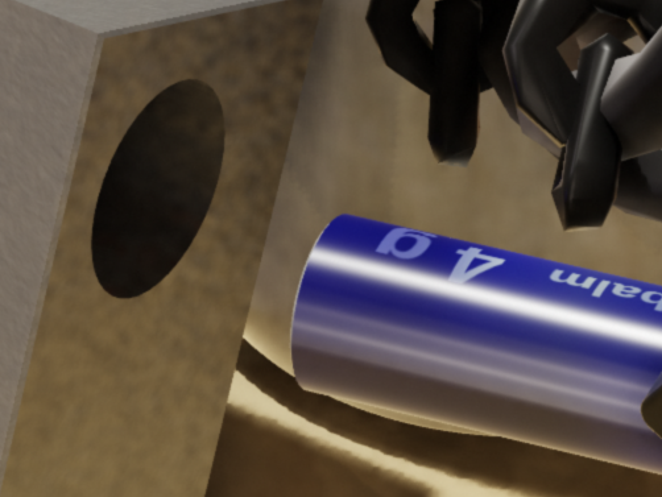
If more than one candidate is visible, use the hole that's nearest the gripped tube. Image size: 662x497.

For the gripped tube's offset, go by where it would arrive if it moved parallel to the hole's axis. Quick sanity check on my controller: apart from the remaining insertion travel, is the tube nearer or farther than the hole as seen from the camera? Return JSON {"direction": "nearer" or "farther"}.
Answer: {"direction": "nearer"}

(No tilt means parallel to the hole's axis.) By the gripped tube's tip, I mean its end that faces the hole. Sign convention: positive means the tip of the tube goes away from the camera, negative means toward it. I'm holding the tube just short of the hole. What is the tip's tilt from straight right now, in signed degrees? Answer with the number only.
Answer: -7

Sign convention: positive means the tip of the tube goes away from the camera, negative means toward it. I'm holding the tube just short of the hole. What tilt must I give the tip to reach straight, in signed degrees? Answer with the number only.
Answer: 7

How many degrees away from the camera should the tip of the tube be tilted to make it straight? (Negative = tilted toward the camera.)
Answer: 7°

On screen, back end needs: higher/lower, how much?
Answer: Lower, 9°

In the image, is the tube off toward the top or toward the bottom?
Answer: Bottom

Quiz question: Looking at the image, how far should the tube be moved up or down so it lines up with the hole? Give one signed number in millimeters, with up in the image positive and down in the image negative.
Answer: +4.4 mm

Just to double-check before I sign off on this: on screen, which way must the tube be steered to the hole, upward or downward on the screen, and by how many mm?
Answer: Upward, 4.4 mm
